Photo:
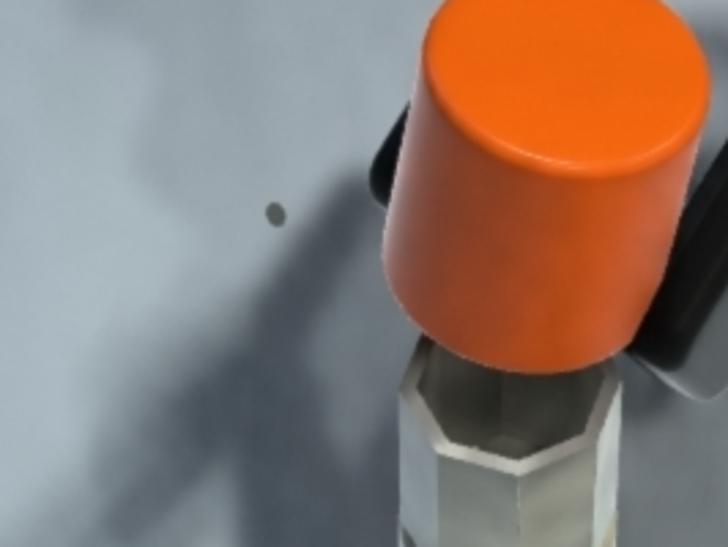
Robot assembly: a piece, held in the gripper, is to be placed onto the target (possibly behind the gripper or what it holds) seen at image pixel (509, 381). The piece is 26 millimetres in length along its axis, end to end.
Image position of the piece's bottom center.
(519, 271)
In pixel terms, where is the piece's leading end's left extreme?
(380, 255)
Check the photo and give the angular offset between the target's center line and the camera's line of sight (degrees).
34
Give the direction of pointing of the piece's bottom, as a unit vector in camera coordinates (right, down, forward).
[-0.17, 0.63, 0.76]
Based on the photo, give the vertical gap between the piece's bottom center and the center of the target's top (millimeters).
3.8
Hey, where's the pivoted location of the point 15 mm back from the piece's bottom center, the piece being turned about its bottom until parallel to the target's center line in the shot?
(522, 170)
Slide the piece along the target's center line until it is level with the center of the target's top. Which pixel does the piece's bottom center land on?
(519, 296)
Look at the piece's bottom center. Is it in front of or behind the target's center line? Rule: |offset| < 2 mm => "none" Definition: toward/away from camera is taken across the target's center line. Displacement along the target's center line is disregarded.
behind
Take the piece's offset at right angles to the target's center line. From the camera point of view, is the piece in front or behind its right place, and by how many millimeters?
Behind, 8.9 mm
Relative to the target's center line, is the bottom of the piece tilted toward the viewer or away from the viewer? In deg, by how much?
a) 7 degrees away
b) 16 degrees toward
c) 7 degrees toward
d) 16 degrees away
c
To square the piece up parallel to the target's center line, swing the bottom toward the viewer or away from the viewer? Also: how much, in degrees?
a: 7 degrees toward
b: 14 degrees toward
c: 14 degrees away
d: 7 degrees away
d
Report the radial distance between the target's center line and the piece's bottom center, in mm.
8.9
